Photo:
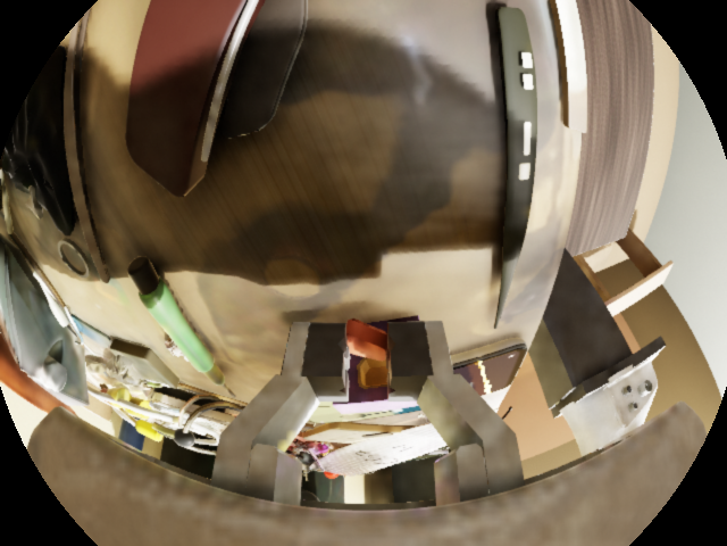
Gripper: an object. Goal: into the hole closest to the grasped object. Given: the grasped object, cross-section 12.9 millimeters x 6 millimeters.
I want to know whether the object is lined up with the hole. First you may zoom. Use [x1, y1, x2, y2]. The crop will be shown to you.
[320, 290, 440, 410]
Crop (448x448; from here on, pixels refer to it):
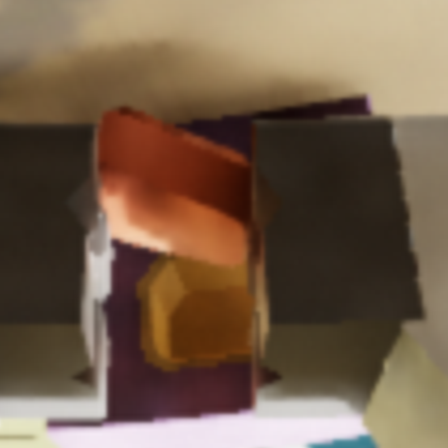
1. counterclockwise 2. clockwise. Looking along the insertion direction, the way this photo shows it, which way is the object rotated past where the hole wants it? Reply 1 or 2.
2
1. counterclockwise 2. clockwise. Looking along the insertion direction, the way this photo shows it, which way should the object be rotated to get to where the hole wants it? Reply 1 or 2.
1
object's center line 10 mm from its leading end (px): x=171, y=172
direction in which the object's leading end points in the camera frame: [0.09, 0.66, 0.74]
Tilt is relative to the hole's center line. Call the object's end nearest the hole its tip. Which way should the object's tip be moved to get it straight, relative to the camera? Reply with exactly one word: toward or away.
toward
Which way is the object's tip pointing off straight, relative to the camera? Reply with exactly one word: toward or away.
away
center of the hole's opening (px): x=243, y=300
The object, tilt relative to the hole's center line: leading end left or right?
left
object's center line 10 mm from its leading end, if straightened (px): x=156, y=166
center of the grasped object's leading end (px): x=181, y=227
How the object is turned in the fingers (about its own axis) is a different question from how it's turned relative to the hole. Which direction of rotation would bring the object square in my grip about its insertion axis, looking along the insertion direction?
Counterclockwise
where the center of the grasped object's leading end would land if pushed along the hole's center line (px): x=213, y=306
